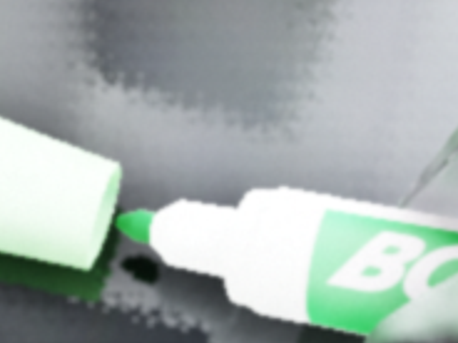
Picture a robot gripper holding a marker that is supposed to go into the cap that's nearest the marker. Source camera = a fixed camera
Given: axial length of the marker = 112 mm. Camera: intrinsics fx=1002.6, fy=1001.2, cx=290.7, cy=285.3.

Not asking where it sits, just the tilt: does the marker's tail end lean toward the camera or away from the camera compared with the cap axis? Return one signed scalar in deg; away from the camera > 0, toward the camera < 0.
-17
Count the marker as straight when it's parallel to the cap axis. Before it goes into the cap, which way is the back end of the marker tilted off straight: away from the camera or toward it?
The back end is tilted 17° toward the camera.
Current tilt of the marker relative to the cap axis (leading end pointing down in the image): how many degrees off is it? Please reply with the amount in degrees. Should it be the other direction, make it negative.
5
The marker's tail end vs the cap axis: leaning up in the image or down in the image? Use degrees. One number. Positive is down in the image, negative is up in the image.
-5
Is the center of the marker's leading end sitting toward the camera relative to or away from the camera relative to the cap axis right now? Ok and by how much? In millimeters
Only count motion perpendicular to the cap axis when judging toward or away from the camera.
Hard to tell from this view: somewhere between 5.0 mm toward and 6.0 mm away. A closer look or another angle would help.
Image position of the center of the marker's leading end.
[117, 221]
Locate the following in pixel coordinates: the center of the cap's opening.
[103, 217]
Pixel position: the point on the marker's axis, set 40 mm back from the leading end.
[394, 274]
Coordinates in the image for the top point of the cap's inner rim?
[117, 168]
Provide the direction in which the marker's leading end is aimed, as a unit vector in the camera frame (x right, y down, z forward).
[-0.95, -0.19, 0.24]
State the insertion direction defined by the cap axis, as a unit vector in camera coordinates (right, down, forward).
[-0.96, -0.28, -0.06]
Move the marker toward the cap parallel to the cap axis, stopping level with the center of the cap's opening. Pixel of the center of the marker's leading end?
[103, 217]
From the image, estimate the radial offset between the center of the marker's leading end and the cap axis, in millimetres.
0.4 mm
